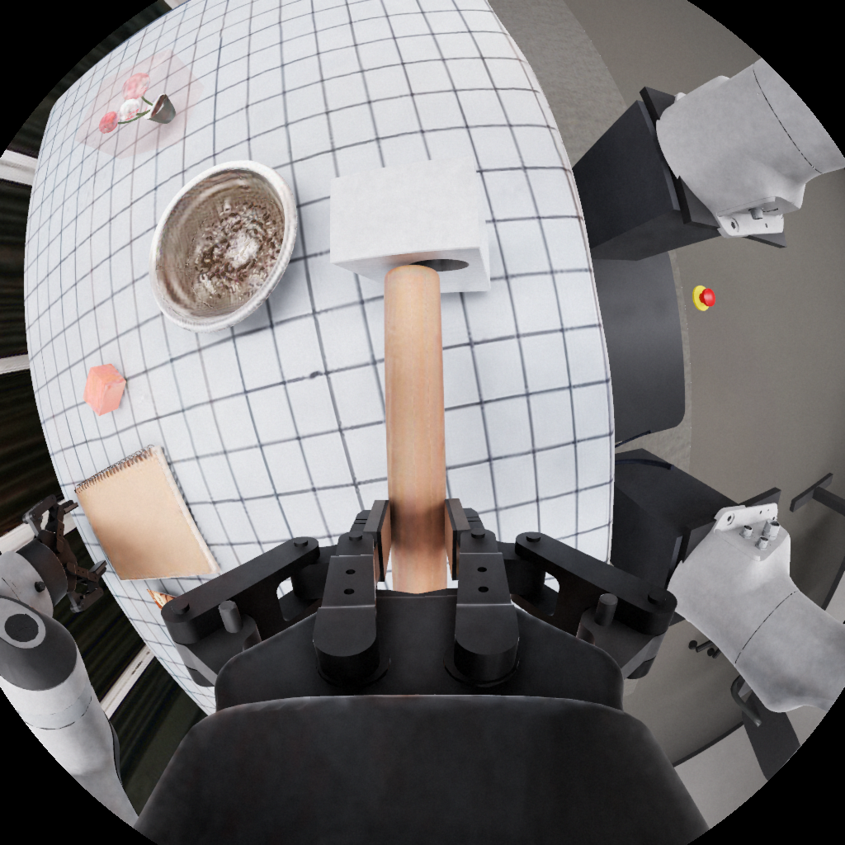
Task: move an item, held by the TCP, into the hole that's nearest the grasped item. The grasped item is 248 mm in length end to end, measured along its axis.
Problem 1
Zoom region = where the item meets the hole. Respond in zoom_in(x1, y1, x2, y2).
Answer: zoom_in(310, 230, 530, 450)
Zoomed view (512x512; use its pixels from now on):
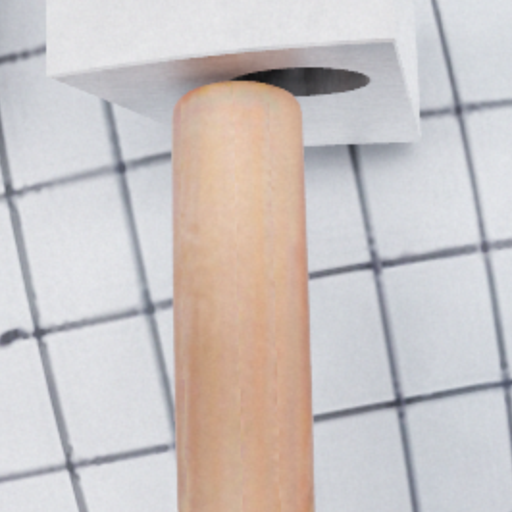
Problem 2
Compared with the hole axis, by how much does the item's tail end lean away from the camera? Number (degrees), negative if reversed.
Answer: -13
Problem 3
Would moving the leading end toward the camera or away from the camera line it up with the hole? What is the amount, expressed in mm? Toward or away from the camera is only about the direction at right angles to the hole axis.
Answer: Toward, 1.2 mm
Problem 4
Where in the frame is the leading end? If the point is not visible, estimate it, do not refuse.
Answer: [235, 100]
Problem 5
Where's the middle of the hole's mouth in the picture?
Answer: [298, 83]
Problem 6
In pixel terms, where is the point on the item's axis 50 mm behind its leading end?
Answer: [240, 331]
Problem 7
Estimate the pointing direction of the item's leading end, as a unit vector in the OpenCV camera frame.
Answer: [-0.03, -1.00, -0.01]
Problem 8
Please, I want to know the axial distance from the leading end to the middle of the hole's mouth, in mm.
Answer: 3.1 mm
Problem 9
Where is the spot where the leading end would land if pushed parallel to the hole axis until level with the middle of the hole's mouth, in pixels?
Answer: [235, 86]
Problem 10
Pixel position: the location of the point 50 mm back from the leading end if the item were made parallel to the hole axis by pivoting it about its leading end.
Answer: [244, 332]
